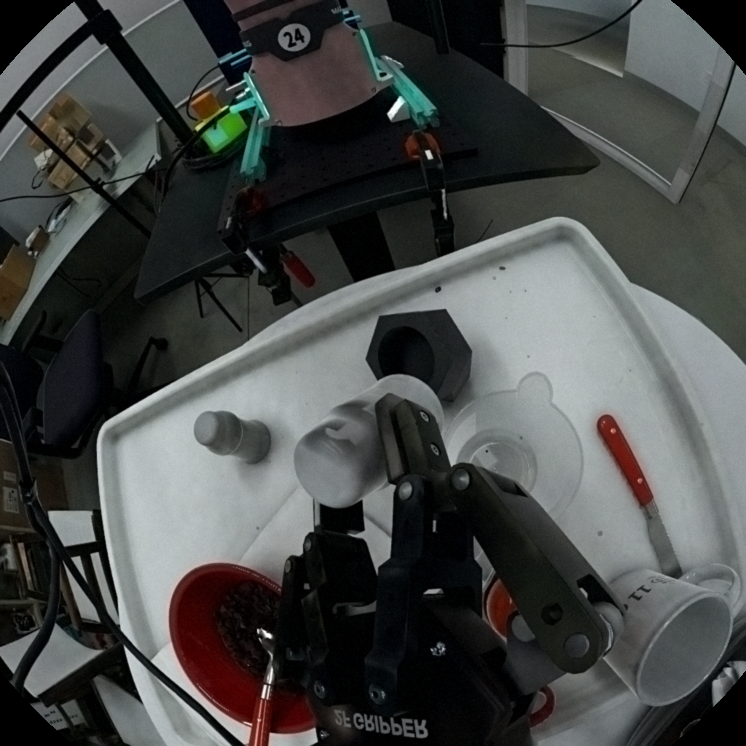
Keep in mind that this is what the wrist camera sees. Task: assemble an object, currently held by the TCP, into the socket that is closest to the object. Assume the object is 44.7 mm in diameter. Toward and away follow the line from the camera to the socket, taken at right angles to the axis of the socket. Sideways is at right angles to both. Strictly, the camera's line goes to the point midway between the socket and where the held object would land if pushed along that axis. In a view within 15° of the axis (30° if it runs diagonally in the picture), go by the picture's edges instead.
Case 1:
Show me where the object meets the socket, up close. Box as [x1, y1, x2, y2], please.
[230, 170, 660, 600]
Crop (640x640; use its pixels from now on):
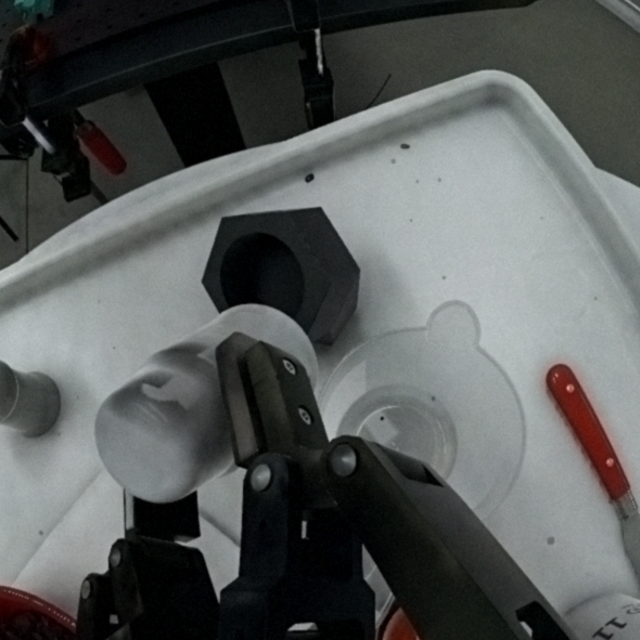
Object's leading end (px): (257, 365)
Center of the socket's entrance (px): (259, 282)
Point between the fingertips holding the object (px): (202, 388)
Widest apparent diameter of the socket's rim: 100 px
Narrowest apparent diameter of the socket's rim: 81 px
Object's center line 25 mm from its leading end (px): (224, 390)
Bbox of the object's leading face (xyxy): [202, 303, 318, 424]
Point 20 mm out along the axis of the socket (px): (233, 291)

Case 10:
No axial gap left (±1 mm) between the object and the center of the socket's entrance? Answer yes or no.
No
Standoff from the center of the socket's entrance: 48 mm
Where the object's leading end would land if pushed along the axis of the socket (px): (319, 329)
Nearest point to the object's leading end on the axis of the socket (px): (189, 306)
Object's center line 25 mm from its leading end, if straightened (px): (213, 391)

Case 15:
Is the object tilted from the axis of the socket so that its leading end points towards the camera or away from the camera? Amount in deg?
10° away

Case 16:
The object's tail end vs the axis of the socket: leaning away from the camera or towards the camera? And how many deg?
10° towards

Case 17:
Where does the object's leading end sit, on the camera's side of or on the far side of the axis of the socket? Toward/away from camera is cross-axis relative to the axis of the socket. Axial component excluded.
Camera's side
